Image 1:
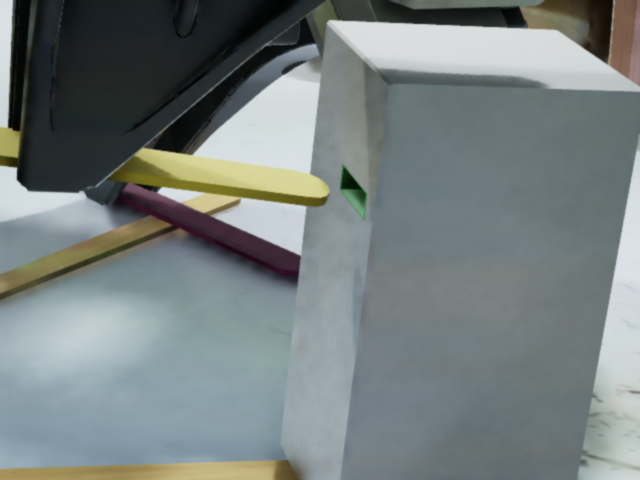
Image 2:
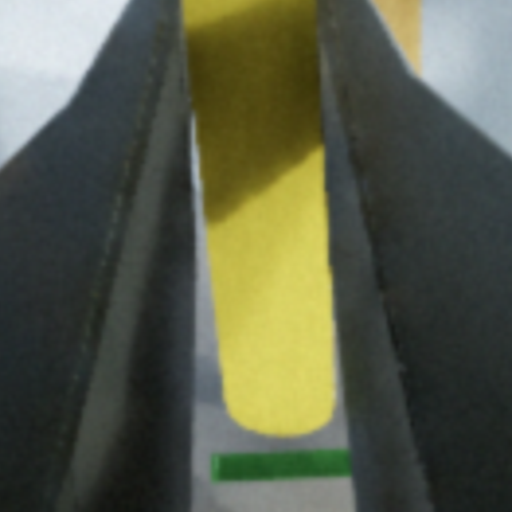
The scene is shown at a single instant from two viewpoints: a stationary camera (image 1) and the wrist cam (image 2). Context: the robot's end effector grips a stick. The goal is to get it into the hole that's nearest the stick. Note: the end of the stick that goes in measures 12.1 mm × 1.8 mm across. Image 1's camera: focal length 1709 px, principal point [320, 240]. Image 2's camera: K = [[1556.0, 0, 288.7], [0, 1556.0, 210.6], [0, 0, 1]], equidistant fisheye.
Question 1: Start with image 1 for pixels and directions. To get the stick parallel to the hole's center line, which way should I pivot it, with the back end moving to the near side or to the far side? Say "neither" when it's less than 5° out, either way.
neither
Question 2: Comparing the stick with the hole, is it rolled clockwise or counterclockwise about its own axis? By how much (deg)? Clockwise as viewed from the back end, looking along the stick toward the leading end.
4° clockwise
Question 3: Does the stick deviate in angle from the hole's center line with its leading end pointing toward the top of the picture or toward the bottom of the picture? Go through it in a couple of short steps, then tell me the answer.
Leading end at [327, 191]
50 mm back along its center line: [50, 152]
If it were straight, that would be at [45, 187]
The difference has a component of 34.5 px toward the top of the picture
At about 5.9 px/mm, that's 34.5 / 5.9 = 5.8 mm
Its back end leans asin(5.8 / 50) = 7° that way, so its leading end points toward the bottom of the picture
Answer: Down
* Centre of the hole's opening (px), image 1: [353, 191]
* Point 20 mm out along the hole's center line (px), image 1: [244, 189]
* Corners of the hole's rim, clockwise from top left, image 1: [343, 165], [366, 193], [363, 218], [340, 189]
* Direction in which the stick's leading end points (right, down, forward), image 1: [0.93, 0.12, 0.34]
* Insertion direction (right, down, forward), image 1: [0.96, 0.01, 0.27]
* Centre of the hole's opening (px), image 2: [285, 465]
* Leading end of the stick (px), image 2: [283, 430]
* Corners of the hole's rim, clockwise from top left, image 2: [218, 455], [350, 449], [353, 474], [218, 481]
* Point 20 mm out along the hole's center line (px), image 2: [279, 314]
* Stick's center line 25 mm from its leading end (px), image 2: [271, 250]
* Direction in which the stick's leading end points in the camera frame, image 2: [0.05, 0.80, 0.60]
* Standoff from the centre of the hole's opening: 4.8 mm
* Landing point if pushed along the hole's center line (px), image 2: [285, 465]
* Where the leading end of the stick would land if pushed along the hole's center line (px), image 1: [353, 191]
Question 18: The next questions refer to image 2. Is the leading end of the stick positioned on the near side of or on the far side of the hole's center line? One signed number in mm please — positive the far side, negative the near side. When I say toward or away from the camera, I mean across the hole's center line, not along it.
0.1
